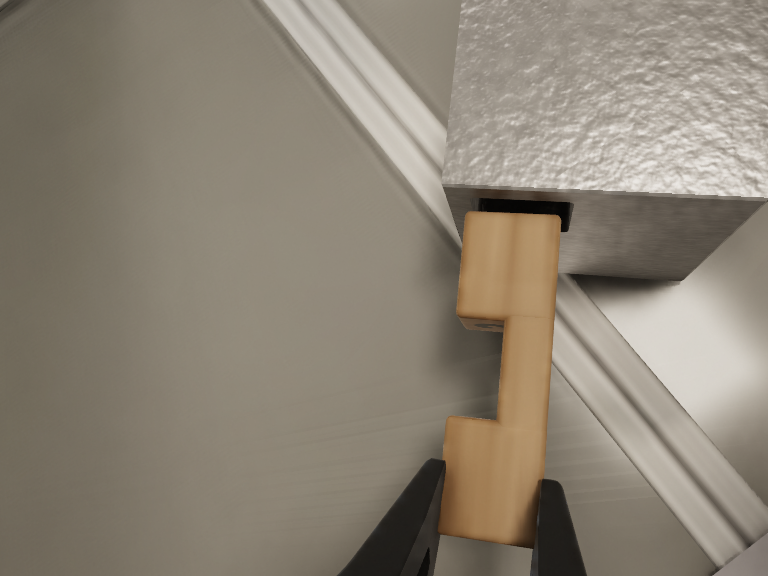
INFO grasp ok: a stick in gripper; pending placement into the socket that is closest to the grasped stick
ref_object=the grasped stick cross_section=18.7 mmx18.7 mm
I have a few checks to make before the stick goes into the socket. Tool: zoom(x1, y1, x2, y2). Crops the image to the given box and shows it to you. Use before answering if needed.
zoom(270, 90, 740, 560)
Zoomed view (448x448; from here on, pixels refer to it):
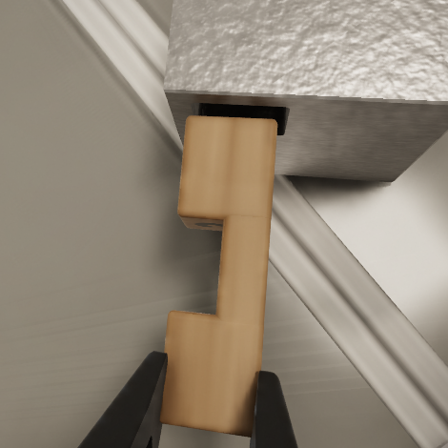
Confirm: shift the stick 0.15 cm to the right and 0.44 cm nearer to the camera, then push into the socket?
Not yet. That move goes the wrong way. Shift the stick 0.15 cm to the right and 0.44 cm further from the camera. Then push it straight in.
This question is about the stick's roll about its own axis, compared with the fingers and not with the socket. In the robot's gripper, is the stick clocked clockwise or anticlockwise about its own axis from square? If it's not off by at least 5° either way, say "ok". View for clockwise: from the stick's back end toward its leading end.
ok
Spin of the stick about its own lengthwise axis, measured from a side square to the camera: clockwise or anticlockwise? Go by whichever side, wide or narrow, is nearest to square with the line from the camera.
anticlockwise
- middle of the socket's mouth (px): (239, 120)
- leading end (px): (232, 128)
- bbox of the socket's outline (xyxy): [190, 102, 290, 135]
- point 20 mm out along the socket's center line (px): (232, 206)
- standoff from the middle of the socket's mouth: 0.36 cm
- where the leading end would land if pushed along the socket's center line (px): (233, 113)
